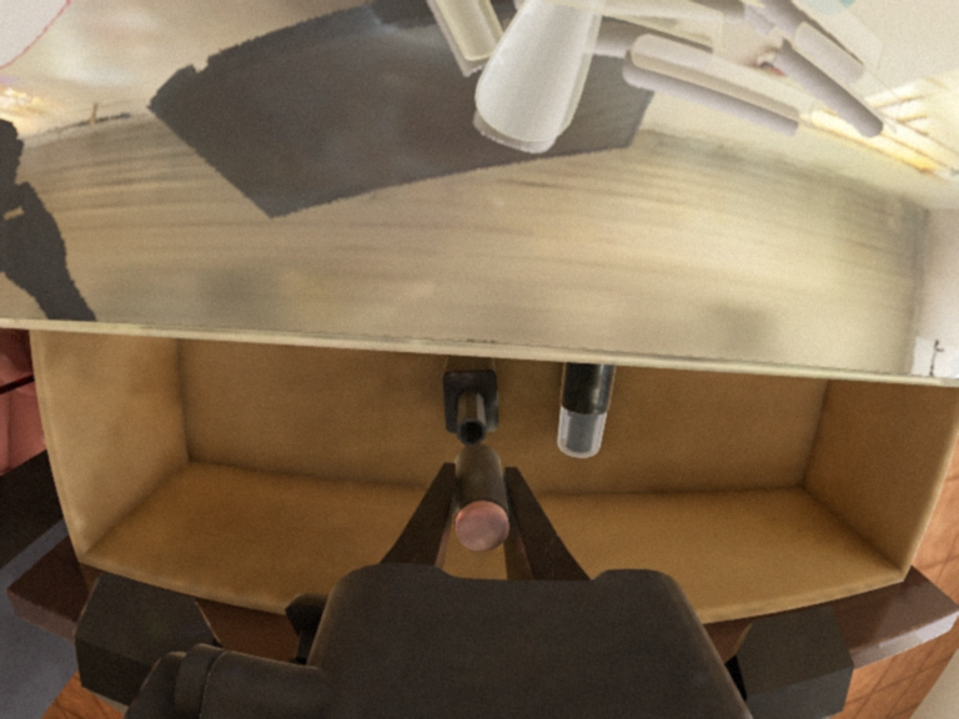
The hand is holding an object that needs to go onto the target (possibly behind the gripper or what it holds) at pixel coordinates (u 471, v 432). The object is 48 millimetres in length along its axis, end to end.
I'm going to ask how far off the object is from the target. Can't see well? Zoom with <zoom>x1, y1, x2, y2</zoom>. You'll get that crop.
<zoom>380, 390, 560, 570</zoom>
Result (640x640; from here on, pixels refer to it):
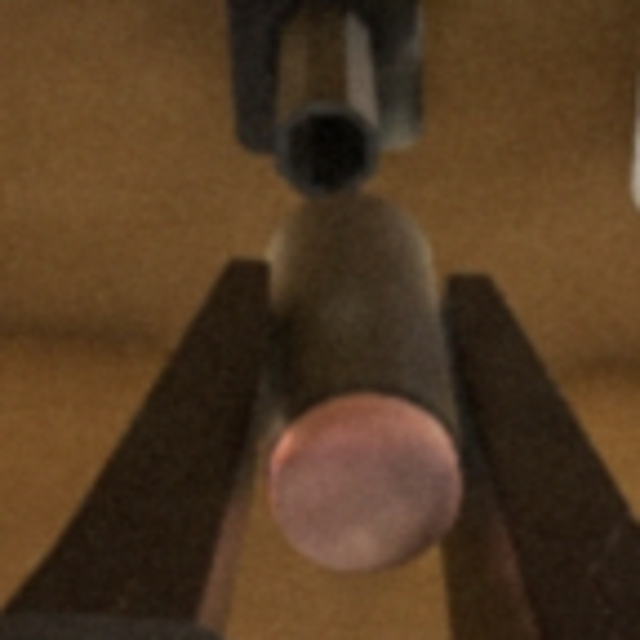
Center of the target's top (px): (326, 151)
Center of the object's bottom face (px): (348, 266)
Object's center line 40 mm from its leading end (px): (363, 456)
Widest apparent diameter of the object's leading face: 165 px
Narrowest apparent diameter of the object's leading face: 147 px
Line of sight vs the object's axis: 23.8°
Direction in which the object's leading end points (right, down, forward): [-0.03, -0.20, 0.98]
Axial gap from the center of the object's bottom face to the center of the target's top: 24.5 mm
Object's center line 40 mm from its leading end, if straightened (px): (357, 466)
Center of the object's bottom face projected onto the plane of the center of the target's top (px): (344, 178)
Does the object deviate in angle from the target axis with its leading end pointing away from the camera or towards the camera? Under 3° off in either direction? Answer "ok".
ok
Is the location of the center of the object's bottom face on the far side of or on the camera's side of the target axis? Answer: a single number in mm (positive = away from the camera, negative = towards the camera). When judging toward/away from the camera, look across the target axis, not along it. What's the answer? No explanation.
3.5
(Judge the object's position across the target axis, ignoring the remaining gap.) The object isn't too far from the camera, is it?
Yes, it is.
